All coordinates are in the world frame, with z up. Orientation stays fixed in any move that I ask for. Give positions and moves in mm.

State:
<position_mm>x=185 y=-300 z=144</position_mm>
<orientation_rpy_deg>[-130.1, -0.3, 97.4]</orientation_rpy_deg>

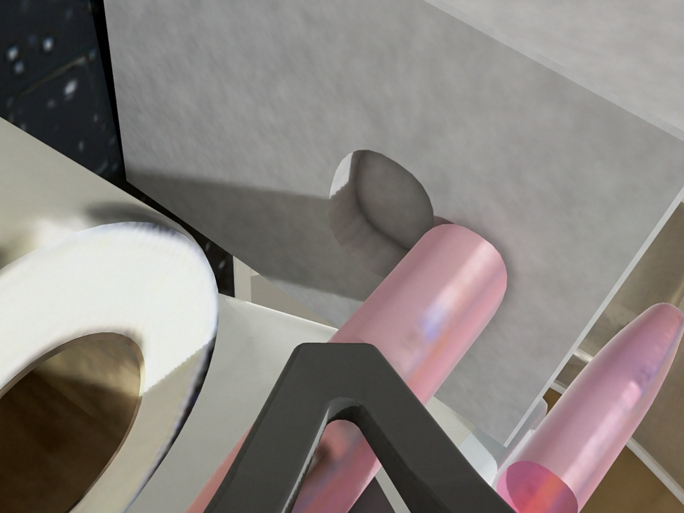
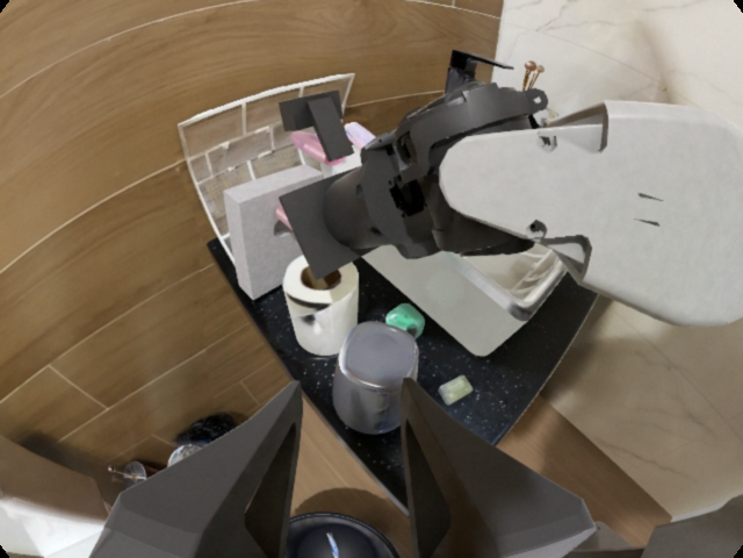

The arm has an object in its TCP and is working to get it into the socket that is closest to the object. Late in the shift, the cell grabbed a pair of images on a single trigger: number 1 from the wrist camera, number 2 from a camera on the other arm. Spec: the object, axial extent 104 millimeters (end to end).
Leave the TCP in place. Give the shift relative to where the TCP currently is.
x=0 y=0 z=0
